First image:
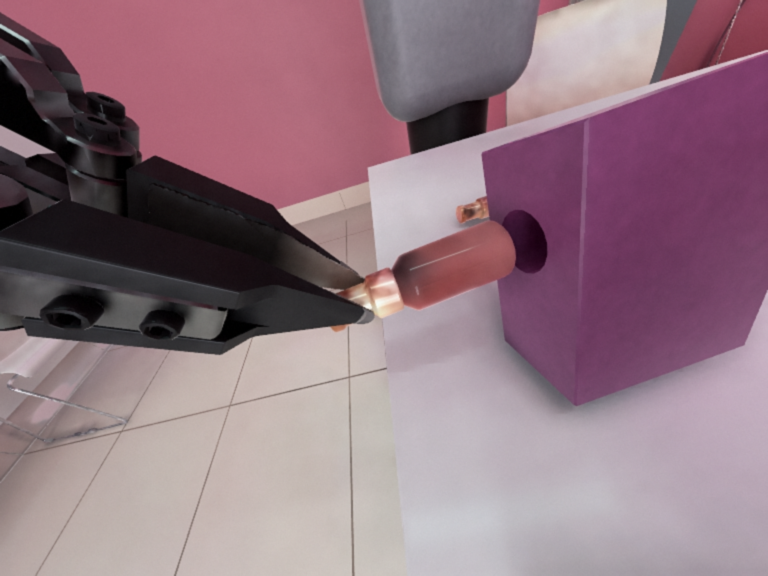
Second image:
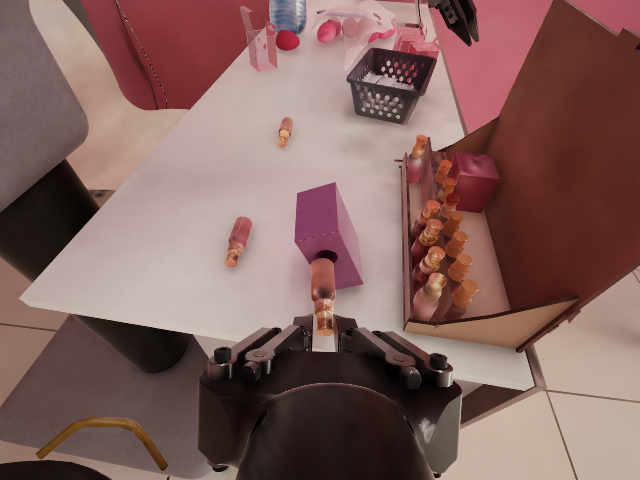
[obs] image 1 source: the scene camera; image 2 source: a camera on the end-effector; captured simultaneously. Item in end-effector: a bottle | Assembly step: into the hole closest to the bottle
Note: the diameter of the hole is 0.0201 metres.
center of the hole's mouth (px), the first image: (521,242)
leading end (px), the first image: (498,247)
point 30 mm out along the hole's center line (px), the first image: (429,275)
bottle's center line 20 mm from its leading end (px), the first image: (441,269)
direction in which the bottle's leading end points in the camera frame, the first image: [0.93, -0.36, 0.01]
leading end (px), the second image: (321,263)
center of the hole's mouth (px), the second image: (325,257)
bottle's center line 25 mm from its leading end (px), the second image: (323,290)
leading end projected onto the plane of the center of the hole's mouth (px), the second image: (321,259)
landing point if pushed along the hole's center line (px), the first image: (513,241)

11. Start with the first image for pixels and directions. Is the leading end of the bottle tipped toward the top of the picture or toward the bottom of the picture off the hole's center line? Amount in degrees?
1° up

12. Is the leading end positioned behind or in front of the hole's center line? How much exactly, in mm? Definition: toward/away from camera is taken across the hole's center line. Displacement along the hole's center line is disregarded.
4 mm behind

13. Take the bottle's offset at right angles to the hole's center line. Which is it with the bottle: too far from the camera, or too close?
Too far from the camera, 4 mm.

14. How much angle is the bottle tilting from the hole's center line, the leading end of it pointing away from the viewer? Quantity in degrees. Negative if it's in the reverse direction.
0

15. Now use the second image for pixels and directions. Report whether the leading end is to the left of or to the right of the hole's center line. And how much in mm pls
3 mm left
